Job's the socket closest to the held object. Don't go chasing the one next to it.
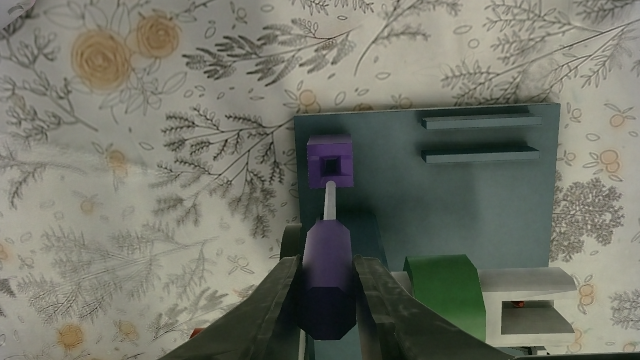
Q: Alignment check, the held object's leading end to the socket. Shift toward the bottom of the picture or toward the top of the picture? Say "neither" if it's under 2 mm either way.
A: Up

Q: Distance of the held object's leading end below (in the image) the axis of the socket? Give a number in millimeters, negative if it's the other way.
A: 8.0
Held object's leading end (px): (330, 184)
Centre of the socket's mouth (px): (330, 165)
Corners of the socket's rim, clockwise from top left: (320, 156), (339, 156), (340, 175), (321, 175)
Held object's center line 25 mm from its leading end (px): (330, 196)
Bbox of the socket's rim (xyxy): [320, 156, 340, 175]
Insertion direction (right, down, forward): [0.04, -0.25, 0.97]
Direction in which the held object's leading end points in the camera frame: [0.03, -0.24, 0.97]
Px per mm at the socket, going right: 1.7

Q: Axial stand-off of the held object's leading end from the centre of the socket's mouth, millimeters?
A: Hard to tell from nearly end-on: about 0 to 22 mm. A side view would help.
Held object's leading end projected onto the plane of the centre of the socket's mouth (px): (331, 179)
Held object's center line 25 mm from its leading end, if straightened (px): (330, 196)
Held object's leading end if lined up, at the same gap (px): (330, 170)
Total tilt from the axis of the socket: 0.6°
